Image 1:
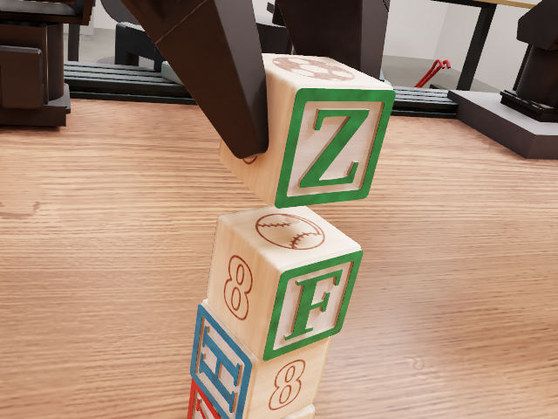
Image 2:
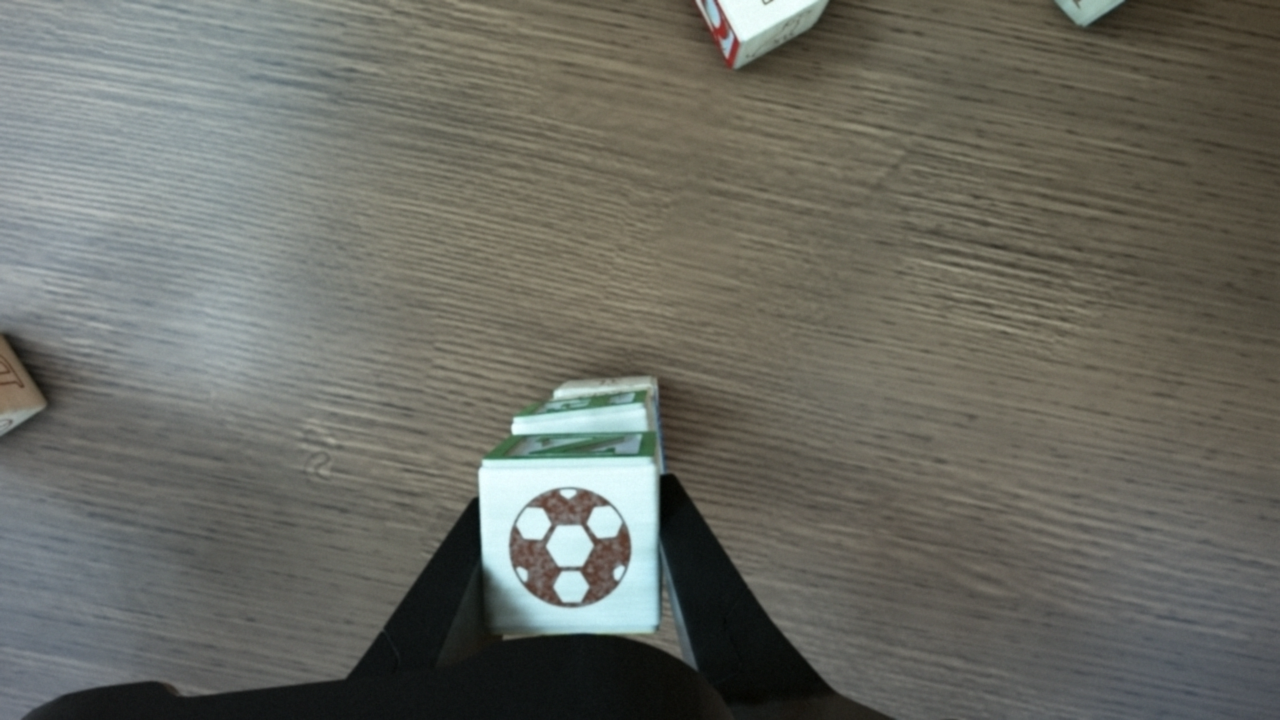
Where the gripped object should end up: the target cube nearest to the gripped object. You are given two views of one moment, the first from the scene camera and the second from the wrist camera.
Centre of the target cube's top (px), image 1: (290, 230)
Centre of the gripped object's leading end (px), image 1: (290, 179)
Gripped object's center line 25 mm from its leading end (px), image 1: (309, 87)
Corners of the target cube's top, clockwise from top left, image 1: (215, 214), (298, 198), (366, 246), (280, 271)
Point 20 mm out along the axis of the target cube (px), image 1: (303, 162)
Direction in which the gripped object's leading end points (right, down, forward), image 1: [-0.18, 0.88, 0.44]
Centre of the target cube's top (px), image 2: (586, 478)
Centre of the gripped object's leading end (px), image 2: (587, 506)
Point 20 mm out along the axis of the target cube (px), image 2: (578, 498)
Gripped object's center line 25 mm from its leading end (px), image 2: (572, 539)
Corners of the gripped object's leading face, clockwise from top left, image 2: (510, 433), (659, 430), (663, 578), (515, 580)
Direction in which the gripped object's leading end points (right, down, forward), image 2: [0.04, -0.06, 1.00]
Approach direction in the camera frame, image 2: [0.02, -0.06, 1.00]
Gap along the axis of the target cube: 14 mm
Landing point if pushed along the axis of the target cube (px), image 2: (592, 491)
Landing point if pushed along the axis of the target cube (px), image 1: (282, 225)
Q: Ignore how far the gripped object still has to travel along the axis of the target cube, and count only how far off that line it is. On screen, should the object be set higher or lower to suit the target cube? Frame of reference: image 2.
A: higher
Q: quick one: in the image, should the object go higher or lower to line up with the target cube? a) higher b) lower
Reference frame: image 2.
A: a
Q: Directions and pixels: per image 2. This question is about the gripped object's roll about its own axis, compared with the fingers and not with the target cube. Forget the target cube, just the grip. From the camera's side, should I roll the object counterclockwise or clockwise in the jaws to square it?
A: counterclockwise
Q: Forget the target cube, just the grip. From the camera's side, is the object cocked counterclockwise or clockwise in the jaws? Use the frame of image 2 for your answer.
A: clockwise
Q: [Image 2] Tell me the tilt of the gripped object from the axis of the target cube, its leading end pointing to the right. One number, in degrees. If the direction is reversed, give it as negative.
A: 1
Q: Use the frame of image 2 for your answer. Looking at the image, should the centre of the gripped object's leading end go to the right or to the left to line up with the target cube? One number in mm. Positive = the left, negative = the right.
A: 1
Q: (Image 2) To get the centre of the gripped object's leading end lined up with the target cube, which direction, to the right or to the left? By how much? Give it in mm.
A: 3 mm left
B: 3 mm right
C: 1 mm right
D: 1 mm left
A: D
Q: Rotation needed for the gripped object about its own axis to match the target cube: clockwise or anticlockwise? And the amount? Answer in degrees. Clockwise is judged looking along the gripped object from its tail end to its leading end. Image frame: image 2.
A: Anticlockwise, 5°
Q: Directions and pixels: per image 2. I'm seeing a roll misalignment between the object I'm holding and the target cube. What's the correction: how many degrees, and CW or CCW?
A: 5° CCW
